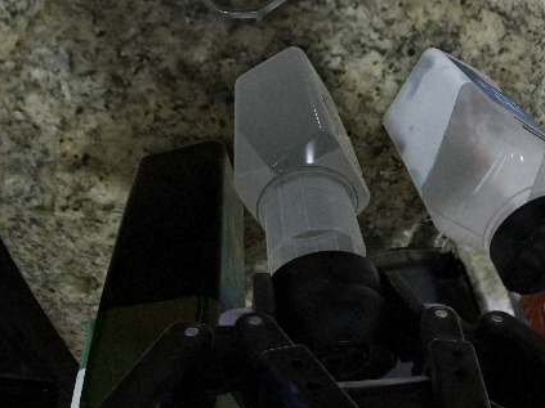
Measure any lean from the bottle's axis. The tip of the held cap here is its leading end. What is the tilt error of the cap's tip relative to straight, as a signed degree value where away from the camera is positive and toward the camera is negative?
-3°

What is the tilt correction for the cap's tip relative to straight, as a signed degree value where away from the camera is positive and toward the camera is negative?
+3°

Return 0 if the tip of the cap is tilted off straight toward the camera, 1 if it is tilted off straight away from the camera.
0

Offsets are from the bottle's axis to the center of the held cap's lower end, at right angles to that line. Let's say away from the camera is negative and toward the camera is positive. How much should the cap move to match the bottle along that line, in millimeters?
+8.5 mm
